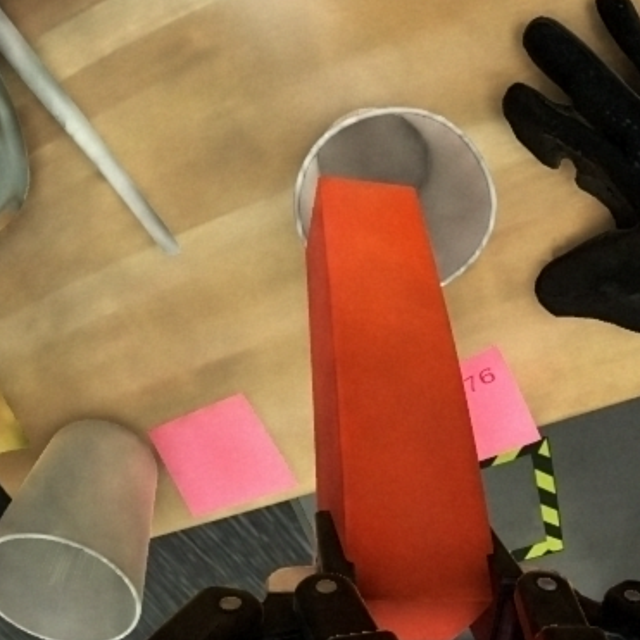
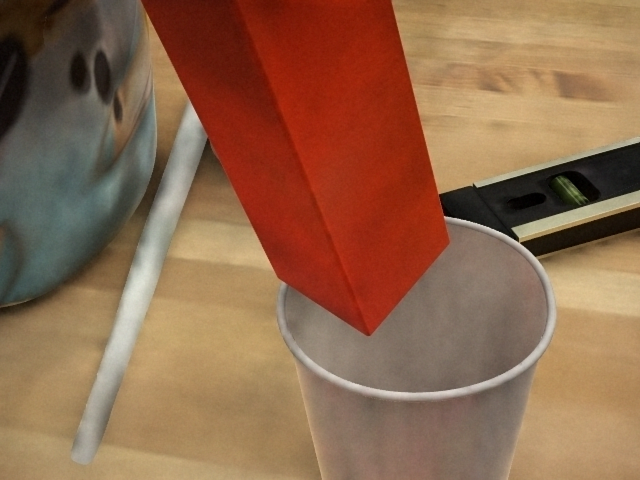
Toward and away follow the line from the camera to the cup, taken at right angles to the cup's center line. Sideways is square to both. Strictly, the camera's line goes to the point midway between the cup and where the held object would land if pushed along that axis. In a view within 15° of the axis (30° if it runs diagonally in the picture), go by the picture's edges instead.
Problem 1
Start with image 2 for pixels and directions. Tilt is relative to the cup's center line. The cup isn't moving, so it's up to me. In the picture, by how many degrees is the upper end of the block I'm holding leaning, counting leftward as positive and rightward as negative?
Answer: 9.8°
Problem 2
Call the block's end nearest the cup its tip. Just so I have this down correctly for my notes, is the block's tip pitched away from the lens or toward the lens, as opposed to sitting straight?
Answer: Away
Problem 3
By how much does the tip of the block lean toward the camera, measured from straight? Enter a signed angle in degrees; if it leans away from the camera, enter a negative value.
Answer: -17.8°
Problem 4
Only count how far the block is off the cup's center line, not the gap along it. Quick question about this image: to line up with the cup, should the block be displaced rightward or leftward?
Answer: It should be displaced rightward.
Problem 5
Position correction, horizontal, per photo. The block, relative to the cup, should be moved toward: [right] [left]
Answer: Right
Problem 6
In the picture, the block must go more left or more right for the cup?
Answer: More right
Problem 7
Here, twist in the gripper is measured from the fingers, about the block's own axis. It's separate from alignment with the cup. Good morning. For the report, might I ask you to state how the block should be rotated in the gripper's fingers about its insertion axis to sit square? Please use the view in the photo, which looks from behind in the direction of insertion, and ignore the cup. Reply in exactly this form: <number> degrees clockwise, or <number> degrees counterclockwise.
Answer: 4.6 degrees counterclockwise
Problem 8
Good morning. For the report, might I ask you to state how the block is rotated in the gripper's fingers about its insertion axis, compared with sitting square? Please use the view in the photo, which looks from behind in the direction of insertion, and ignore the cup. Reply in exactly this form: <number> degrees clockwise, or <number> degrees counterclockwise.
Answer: 4.6 degrees clockwise
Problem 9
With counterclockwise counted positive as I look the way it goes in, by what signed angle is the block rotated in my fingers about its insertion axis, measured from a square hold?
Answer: -4.6°
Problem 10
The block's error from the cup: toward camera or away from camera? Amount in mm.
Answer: Away from camera, 6.4 mm.
